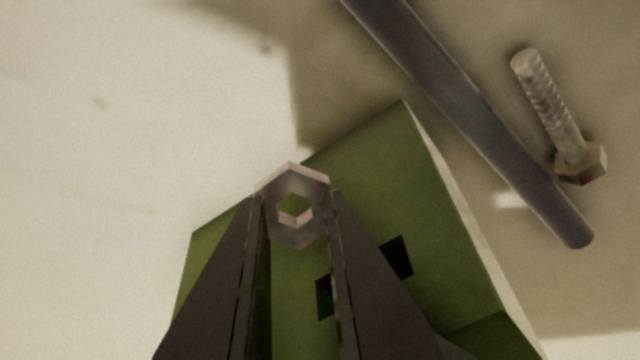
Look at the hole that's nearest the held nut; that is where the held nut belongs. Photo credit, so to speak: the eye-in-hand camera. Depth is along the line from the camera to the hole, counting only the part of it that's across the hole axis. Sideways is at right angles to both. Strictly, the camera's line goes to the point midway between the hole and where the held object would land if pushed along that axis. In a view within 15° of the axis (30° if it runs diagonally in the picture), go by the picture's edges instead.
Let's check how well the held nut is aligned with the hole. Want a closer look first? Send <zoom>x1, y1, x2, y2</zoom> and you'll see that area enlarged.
<zoom>230, 110, 480, 360</zoom>
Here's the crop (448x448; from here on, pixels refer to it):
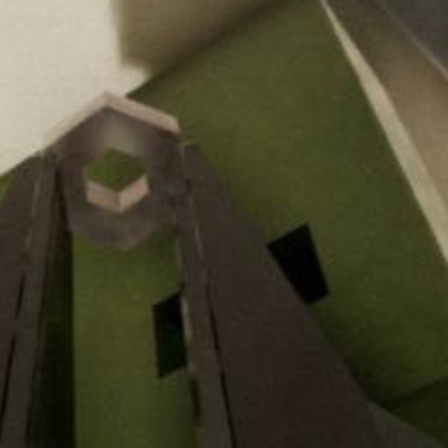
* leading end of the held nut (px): (155, 218)
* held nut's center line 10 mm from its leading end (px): (79, 127)
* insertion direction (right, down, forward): [0.58, 0.63, 0.51]
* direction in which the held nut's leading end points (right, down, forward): [0.59, 0.75, 0.29]
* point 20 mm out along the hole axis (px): (85, 156)
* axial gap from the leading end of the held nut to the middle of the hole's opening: 9.7 mm
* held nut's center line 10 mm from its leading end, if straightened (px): (77, 143)
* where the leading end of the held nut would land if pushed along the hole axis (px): (220, 282)

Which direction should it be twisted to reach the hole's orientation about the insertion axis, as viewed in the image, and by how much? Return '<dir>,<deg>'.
clockwise,10

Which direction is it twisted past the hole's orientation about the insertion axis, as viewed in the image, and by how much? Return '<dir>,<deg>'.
counterclockwise,10

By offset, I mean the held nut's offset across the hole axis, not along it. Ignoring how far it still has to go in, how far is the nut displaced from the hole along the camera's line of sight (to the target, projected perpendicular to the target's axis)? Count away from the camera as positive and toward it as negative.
+2.8 mm

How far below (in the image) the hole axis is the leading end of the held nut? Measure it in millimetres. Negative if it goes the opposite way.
-0.3

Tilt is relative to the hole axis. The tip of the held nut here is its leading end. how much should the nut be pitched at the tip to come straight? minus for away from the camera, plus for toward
-13°

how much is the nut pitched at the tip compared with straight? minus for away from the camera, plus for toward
+13°

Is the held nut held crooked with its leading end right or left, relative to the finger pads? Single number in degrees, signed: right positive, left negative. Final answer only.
+32
